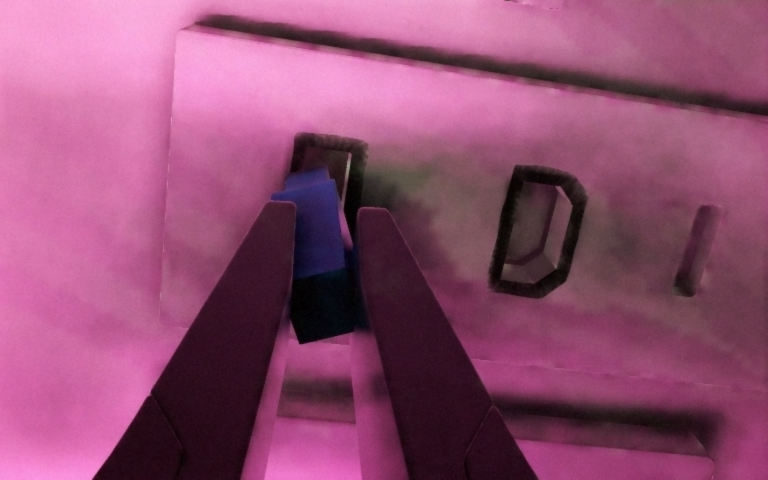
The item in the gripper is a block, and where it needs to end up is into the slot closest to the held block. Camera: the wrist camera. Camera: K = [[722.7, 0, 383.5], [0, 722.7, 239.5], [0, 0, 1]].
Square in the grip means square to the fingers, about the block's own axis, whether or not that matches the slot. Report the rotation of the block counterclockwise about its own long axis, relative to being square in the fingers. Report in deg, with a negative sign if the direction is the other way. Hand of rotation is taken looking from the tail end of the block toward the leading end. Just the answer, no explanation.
19
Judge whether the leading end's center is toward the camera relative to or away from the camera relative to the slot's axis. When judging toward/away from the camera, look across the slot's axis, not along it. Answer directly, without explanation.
away
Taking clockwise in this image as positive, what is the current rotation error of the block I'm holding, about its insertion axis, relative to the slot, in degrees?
-23°
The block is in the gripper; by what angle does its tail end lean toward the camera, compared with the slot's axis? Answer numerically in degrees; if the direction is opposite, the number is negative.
-6
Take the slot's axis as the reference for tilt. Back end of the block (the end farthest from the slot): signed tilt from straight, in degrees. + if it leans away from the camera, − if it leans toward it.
6°
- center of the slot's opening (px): (321, 206)
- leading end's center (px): (321, 220)
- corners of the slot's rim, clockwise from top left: (305, 145), (352, 152), (335, 264), (290, 258)
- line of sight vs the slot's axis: 18°
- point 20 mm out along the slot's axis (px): (320, 252)
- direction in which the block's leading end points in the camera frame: [-0.08, -0.44, 0.89]
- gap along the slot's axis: 2 mm
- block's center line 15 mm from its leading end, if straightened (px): (321, 255)
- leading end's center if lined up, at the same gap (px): (320, 210)
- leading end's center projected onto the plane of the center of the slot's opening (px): (322, 217)
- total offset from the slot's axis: 2 mm
